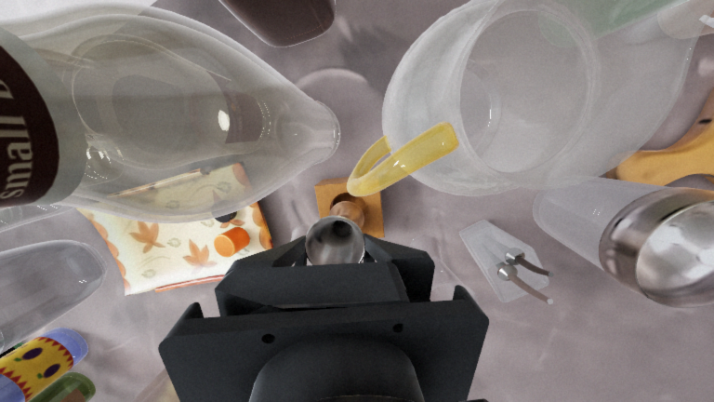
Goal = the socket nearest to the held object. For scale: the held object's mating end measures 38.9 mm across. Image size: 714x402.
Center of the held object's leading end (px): (346, 218)
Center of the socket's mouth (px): (348, 210)
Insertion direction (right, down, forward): [0.08, -0.28, 0.96]
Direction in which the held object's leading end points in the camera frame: [0.04, -0.14, 0.99]
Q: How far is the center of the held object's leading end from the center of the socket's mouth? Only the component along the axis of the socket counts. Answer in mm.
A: Unclear from this far: probably 0 to 18 mm. A closer look would settle it.
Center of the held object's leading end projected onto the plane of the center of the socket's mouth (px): (347, 215)
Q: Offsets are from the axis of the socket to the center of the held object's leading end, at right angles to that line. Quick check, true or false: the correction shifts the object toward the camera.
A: True
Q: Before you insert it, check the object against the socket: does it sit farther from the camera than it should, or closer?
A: Farther
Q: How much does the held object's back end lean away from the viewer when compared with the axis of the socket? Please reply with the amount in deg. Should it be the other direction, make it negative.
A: -8
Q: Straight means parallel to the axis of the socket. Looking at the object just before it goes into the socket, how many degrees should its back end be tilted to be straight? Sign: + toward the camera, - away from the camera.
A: -8°
